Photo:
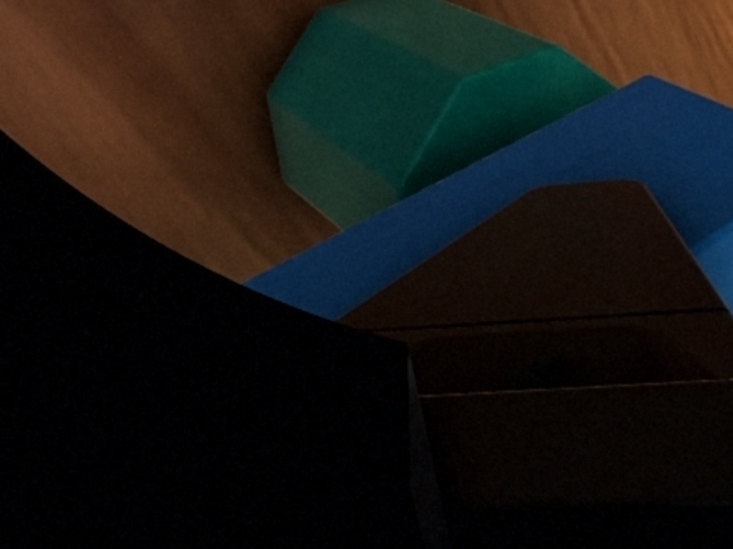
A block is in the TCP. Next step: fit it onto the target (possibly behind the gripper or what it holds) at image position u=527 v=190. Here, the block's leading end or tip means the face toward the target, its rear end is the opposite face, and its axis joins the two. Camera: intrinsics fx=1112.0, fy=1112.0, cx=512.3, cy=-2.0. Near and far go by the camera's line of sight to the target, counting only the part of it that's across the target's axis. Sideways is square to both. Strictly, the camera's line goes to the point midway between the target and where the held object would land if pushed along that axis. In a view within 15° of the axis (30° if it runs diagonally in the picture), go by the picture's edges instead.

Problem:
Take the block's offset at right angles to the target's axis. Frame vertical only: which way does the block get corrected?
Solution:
Toward the top
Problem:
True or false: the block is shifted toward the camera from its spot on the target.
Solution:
True
